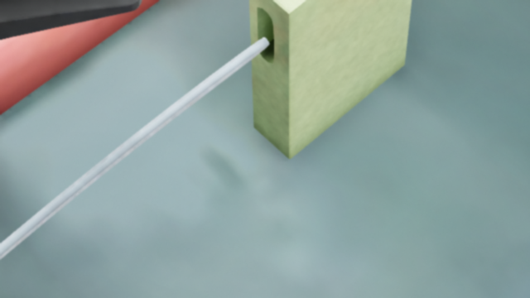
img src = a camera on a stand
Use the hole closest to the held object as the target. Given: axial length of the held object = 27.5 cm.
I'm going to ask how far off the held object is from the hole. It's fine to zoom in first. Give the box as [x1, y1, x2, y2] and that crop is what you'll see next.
[50, 0, 340, 290]
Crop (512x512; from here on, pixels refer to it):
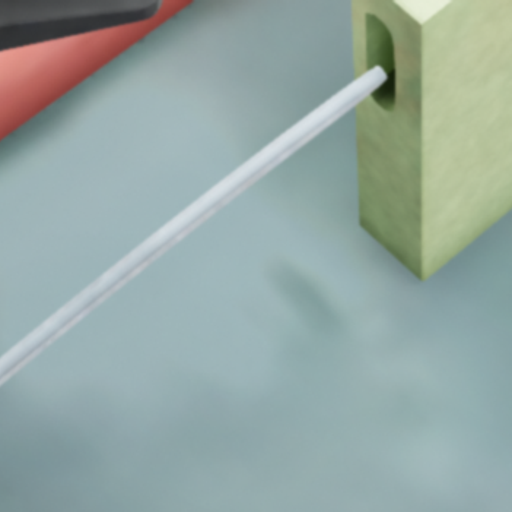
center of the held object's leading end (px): x=381, y=73
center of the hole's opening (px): x=380, y=64
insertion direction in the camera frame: [0.73, -0.59, 0.34]
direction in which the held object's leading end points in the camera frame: [0.73, -0.59, 0.35]
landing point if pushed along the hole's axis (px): x=391, y=66
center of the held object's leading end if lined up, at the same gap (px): x=371, y=72
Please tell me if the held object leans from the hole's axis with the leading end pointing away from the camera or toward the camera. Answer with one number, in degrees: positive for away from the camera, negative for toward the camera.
0.6
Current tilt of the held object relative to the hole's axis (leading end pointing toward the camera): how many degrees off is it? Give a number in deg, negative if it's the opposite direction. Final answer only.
-0.6
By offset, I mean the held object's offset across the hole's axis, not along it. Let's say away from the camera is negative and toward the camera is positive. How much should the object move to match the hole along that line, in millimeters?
-3.1 mm
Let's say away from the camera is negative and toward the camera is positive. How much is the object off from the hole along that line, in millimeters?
+3.1 mm
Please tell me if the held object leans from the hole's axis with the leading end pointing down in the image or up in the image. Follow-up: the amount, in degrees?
down, 0.4 deg
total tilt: 0.8 deg
